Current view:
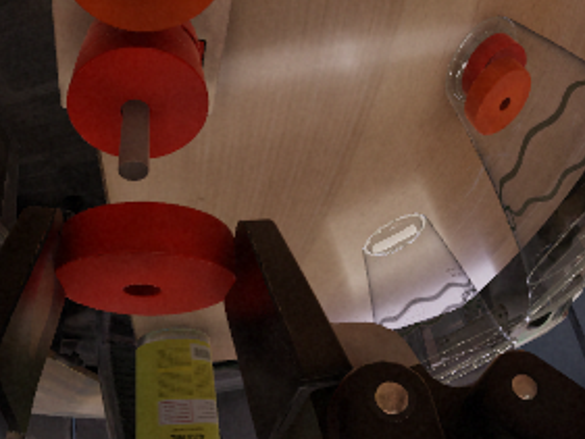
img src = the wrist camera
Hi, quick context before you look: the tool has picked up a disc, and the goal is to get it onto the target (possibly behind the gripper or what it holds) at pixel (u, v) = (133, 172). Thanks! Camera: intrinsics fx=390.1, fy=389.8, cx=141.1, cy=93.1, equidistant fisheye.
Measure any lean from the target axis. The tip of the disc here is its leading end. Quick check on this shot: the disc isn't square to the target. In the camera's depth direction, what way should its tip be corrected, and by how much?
Away from the camera, 6°

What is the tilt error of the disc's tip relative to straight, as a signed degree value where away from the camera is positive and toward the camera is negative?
-6°

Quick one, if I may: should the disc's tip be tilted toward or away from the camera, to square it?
Away

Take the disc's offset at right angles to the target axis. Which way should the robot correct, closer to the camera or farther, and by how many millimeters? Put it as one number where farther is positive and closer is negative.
-9 mm

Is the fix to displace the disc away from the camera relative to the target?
No

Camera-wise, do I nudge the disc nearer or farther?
nearer

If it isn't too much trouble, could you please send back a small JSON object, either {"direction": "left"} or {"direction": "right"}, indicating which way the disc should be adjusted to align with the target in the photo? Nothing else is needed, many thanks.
{"direction": "left"}

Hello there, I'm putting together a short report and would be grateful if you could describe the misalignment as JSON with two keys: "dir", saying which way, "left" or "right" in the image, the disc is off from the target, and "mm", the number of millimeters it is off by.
{"dir": "right", "mm": 3}

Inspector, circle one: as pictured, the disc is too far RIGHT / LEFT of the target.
Right
